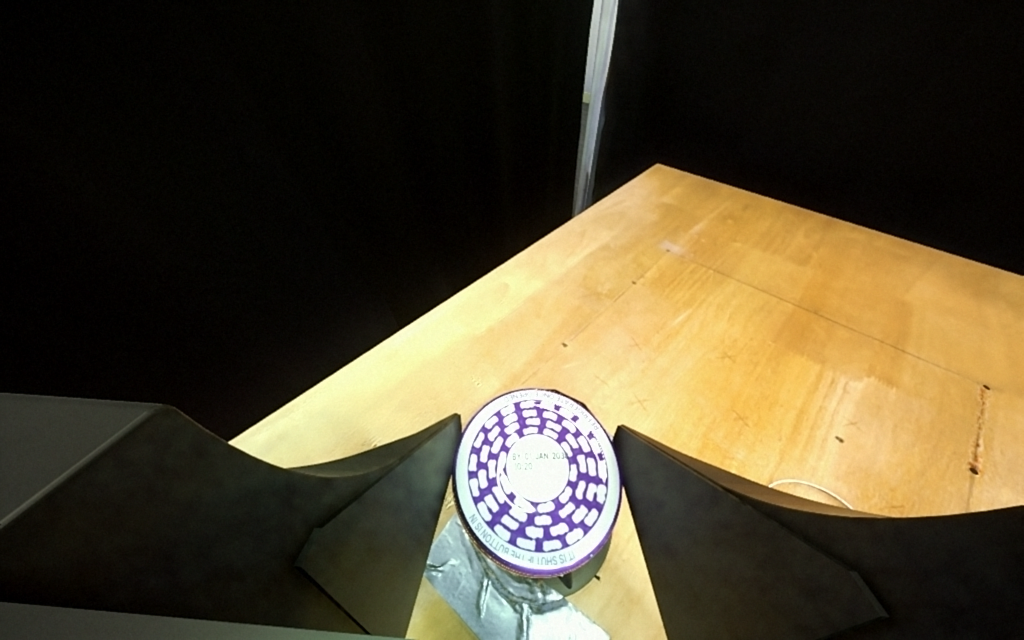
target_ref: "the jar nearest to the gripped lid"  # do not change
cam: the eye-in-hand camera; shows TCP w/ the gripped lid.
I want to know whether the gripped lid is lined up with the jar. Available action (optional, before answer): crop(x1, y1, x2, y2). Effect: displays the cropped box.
crop(350, 230, 760, 640)
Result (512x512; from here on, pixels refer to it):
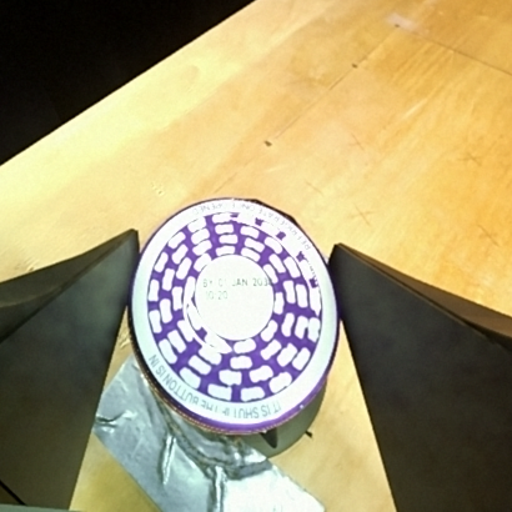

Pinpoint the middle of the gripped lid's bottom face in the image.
[231, 300]

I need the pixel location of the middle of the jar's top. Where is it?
[240, 273]

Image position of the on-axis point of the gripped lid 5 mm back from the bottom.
[233, 296]

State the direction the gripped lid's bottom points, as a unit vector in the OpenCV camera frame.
[-0.06, 0.61, 0.79]

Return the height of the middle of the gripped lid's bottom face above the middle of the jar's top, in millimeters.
7.4

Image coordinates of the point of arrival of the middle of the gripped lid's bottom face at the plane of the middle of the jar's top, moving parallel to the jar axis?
[231, 306]

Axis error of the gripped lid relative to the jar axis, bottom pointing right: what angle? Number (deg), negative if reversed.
-6

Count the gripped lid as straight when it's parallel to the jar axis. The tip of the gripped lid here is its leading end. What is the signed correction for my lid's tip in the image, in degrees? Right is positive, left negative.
6°

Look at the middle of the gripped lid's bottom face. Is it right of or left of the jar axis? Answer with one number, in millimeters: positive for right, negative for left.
-2.6

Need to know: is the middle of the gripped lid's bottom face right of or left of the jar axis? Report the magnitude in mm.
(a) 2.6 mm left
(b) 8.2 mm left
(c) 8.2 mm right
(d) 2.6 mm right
a

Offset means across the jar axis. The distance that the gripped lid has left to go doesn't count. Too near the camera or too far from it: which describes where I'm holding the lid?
Too near the camera.

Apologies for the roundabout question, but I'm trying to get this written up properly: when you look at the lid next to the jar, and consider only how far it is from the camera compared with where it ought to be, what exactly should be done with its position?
Move it farther from the camera
